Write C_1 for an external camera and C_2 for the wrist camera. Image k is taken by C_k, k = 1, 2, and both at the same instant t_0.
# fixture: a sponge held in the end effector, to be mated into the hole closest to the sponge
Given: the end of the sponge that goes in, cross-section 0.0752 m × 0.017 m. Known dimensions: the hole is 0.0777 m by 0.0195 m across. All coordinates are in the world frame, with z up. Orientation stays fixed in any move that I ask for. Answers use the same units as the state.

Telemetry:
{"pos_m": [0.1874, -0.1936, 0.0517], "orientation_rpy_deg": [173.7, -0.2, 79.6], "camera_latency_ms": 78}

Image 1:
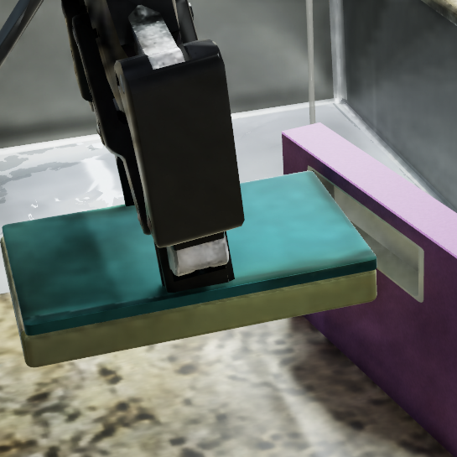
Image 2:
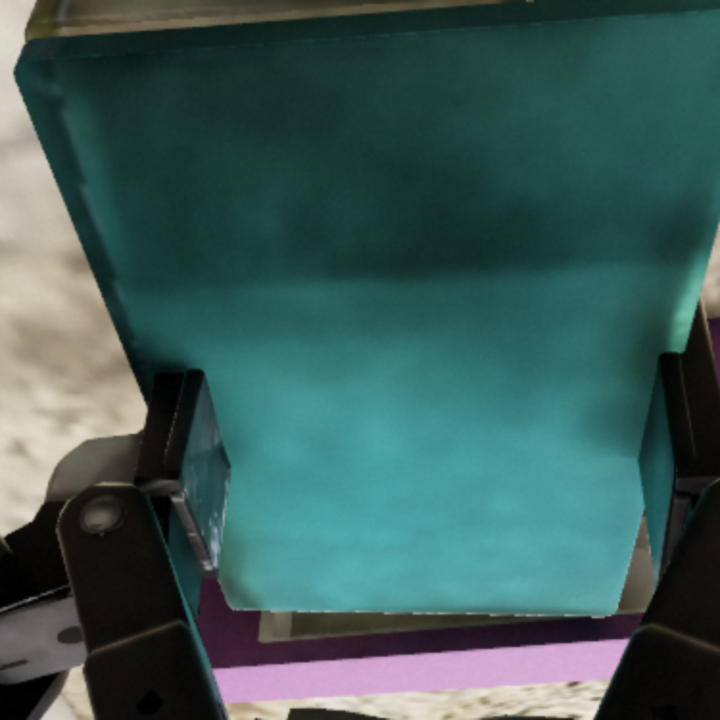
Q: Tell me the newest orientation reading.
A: [173.7, -0.2, 79.6]
